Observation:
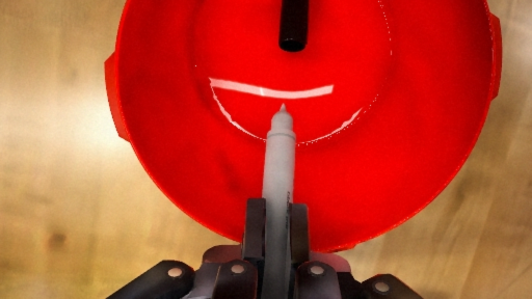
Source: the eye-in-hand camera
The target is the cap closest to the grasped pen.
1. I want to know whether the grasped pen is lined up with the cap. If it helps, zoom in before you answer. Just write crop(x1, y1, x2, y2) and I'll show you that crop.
crop(190, 0, 390, 200)
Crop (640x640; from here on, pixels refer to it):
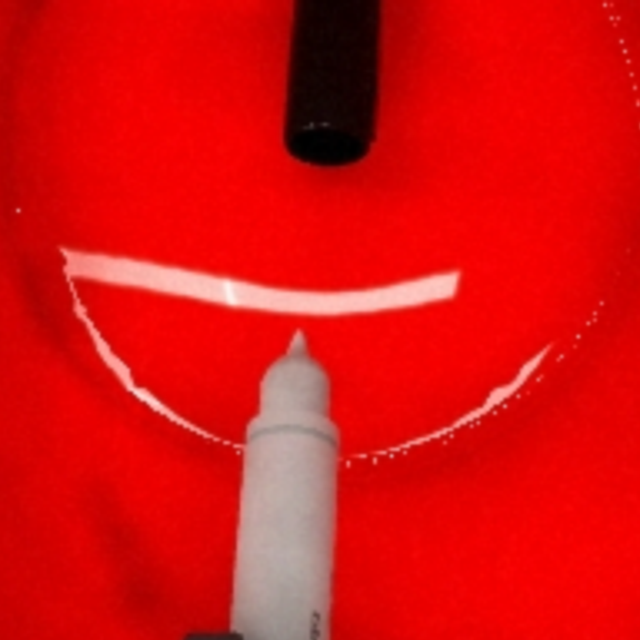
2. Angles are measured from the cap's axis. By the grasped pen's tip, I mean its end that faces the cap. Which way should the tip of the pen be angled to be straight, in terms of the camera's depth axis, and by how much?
Toward the camera, 11°
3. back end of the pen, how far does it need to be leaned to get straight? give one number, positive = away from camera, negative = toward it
+11°
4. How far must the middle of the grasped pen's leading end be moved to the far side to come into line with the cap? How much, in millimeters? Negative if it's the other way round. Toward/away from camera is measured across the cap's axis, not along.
3
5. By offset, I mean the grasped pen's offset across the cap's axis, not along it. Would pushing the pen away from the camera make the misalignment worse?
No
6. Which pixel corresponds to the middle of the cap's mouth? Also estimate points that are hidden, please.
(326, 147)
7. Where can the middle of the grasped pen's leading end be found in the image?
(299, 331)
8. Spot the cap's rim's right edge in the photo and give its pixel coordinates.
(365, 149)
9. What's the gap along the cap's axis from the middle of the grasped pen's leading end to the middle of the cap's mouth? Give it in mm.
28 mm
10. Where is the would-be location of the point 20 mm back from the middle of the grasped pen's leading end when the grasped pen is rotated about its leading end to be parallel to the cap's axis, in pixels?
(289, 479)
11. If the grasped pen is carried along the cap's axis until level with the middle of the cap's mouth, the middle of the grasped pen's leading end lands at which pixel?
(312, 137)
